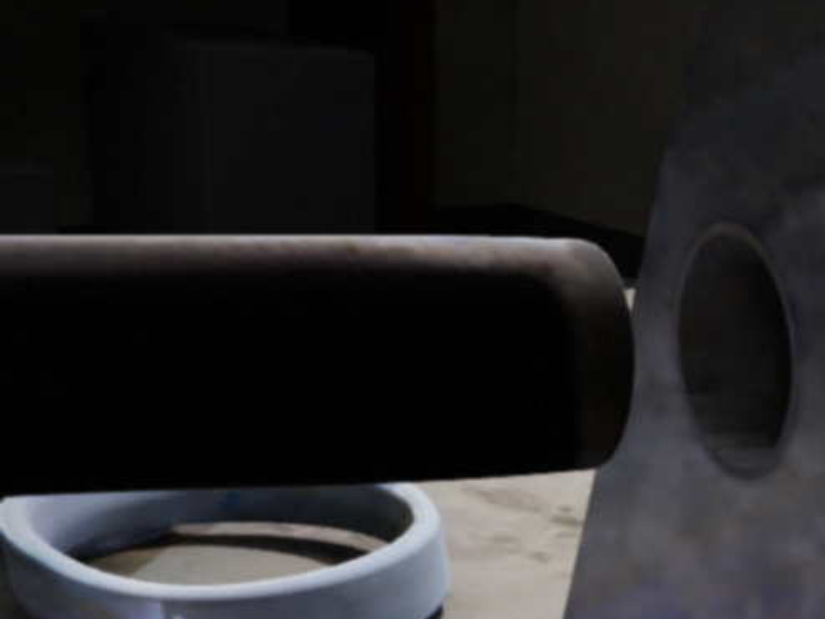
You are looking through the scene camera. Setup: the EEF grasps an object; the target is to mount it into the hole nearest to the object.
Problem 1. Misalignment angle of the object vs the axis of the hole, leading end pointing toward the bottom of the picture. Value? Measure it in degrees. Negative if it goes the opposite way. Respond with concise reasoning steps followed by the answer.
Leading end at x=595, y=356
30 mm back along its center line: x=187, y=362
If it were straight, that would be at x=188, y=357
The difference has a component of 5.3 px toward the bottom of the picture
At about 14.78 px/mm, that's 5.3 / 14.78 = 0.4 mm
Its back end leans asin(0.4 / 30) = 1° that way, so its leading end points toward the top of the picture
=> -1
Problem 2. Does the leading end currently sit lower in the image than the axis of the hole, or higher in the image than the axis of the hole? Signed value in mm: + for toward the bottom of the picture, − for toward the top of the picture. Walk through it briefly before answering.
Leading end at x=595, y=356, hole at x=732, y=353
Gap along the axis ≈ 10.0 mm
Pushed straight in, it lands at x=707, y=356
Its miss has a component of 2.4 px toward the bottom of the picture
Scale that way ≈ 12.4 px/mm
Offset = 2.4 / 12.4 = 0.2 mm
=> +0.2
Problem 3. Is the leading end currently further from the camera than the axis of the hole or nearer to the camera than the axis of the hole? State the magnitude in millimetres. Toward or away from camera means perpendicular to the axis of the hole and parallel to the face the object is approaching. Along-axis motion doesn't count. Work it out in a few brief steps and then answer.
Leading end at x=595, y=356, hole at x=732, y=353
Gap along the axis ≈ 10.0 mm
Pushed straight in, it lands at x=707, y=356
Its miss has a component of 24.5 px further from the camera
Scale that way ≈ 5.74 px/mm
Offset = 24.5 / 5.74 = 4.3 mm
=> 4.3 mm further
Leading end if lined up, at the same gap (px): x=617, y=353
